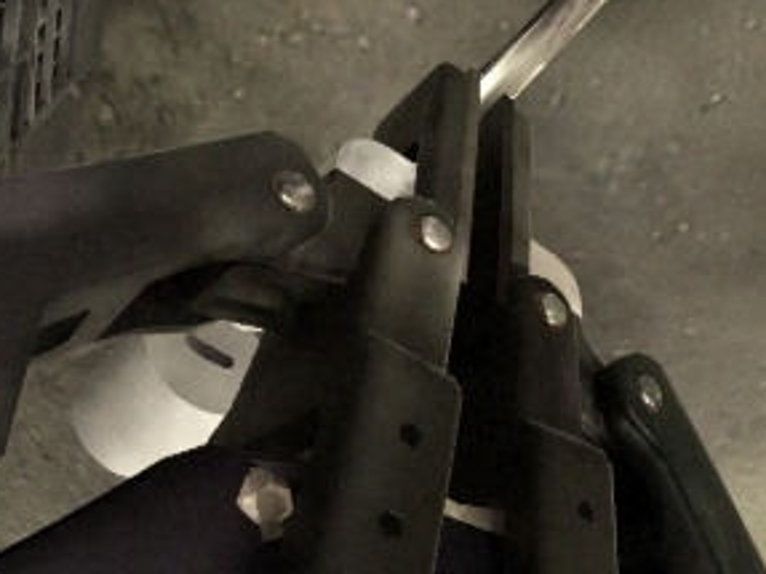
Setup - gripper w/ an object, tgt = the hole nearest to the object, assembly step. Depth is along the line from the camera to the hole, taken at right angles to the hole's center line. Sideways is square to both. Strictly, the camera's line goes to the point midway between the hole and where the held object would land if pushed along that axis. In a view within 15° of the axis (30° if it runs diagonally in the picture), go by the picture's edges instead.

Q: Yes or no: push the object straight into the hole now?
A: No. Move the object 3.6 mm away from the camera. Then push it straight in.
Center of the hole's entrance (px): (208, 352)
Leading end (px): (237, 325)
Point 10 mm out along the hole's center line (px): (229, 333)
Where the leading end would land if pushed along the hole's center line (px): (200, 359)
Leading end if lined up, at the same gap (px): (245, 318)
